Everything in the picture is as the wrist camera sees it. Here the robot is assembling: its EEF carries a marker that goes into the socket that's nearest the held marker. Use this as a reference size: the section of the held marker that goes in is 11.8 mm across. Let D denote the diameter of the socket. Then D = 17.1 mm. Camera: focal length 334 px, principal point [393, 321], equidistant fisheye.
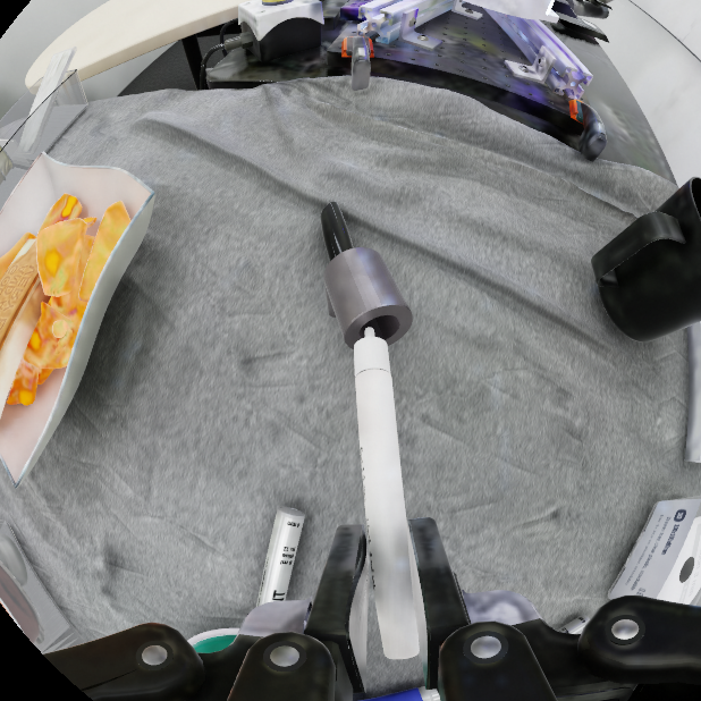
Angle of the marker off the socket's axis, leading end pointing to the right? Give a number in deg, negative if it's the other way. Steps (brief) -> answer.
Leading end at [369, 327]
50 mm back along its center line: [380, 461]
If it were straight, that would be at [423, 454]
The difference has a component of 40.7 px to the left
At about 3.38 px/mm, that's 40.7 / 3.38 = 12.0 mm
Its back end leans asin(12.0 / 50) = 14° that way, so its leading end points to the right
Answer: +14
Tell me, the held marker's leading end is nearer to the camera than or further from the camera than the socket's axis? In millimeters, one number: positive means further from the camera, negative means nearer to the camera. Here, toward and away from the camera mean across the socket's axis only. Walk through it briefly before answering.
Leading end at [369, 327], socket at [379, 330]
Gap along the axis ≈ 1.7 mm
Pushed straight in, it lands at [367, 324]
Its miss has a component of 9.6 px nearer to the camera
Scale that way ≈ 1.48 px/mm
Offset = 9.6 / 1.48 = 6.5 mm
Answer: -6.5
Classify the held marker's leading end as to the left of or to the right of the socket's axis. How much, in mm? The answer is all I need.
left, 3.2 mm
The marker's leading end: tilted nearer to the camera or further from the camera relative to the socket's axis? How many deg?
further, 7°
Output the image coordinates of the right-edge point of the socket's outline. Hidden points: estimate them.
[399, 321]
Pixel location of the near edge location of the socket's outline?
[374, 318]
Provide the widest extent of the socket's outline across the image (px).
44 px
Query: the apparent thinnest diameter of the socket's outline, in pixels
24 px
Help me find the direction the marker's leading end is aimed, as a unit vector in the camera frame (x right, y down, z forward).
[-0.10, -0.76, 0.65]
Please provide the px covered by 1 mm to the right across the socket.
2.6
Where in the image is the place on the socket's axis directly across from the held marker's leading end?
[380, 333]
